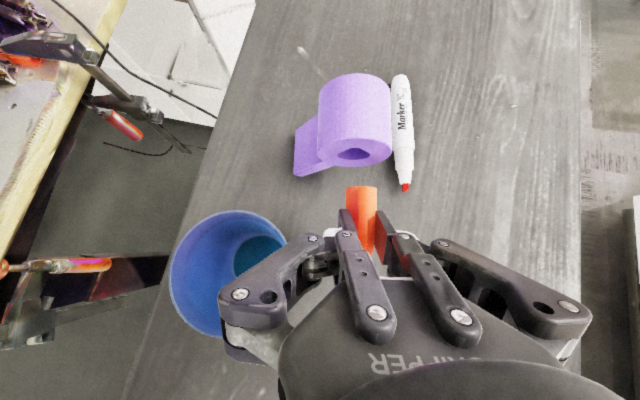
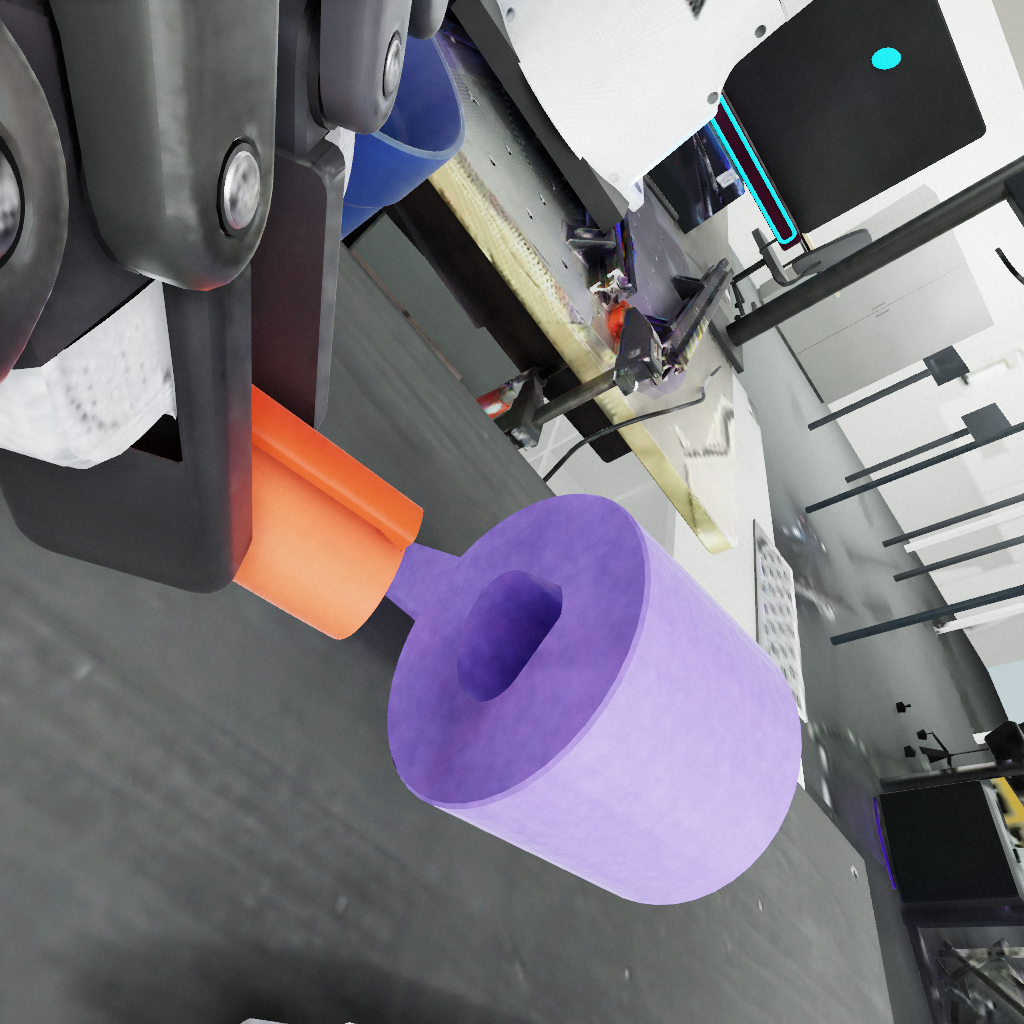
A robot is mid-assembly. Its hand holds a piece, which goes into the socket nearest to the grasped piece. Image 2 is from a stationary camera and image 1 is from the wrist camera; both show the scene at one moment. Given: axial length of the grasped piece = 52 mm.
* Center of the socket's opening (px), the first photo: [353, 154]
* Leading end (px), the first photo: [361, 188]
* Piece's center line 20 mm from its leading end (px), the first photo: [361, 215]
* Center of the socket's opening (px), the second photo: [501, 628]
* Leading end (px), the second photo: [375, 566]
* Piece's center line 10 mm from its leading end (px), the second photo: [313, 526]
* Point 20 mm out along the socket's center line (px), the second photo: [412, 563]
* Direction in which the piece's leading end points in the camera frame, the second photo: [0.70, 0.56, 0.45]
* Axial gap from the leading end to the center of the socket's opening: 26 mm
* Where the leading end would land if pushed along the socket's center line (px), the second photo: [503, 656]
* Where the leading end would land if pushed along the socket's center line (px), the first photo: [361, 154]

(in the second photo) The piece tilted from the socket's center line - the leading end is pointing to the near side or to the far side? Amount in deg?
Near side, 3 degrees

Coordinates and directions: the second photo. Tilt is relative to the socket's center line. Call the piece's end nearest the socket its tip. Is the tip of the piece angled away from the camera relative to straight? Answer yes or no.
no

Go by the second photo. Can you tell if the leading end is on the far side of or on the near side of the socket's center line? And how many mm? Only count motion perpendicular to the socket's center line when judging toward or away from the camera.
Near side, 5 mm

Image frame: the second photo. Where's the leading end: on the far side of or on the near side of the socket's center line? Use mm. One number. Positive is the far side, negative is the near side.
-5

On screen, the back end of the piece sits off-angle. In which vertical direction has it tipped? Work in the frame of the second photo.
Down

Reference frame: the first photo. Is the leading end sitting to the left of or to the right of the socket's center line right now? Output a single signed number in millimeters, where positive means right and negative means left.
6

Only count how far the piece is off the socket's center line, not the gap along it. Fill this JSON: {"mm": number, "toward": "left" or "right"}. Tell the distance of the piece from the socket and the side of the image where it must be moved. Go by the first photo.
{"mm": 6, "toward": "left"}

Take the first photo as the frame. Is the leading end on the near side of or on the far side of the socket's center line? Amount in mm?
0 mm

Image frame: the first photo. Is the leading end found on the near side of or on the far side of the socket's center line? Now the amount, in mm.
0 mm
